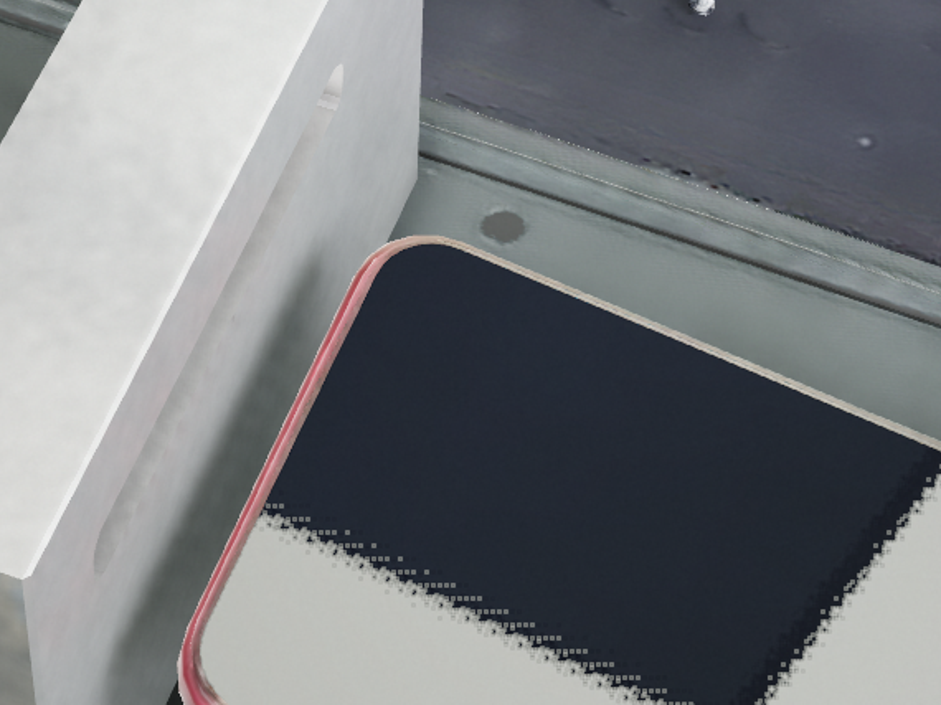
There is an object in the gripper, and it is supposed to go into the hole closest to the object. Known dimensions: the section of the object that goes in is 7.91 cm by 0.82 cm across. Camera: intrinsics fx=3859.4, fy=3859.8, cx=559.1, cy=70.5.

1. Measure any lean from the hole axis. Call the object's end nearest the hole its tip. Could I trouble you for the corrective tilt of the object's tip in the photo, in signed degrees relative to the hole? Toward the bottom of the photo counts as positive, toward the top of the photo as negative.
+4°
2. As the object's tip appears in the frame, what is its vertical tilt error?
Tip tilted up
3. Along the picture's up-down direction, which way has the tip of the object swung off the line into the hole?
Upward
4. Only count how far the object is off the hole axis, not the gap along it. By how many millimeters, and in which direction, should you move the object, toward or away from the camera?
10.6 mm toward the camera
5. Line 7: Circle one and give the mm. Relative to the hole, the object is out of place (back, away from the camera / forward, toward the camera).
Back, away from the camera, 10.6 mm
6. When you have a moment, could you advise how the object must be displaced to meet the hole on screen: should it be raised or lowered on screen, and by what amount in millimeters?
Raised, 15.0 mm
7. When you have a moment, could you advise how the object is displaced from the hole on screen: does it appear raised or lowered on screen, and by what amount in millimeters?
Lowered, 15.0 mm
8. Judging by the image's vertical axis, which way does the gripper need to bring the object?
Up
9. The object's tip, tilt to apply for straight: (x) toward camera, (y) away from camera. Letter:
y
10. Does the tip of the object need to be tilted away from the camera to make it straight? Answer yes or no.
yes
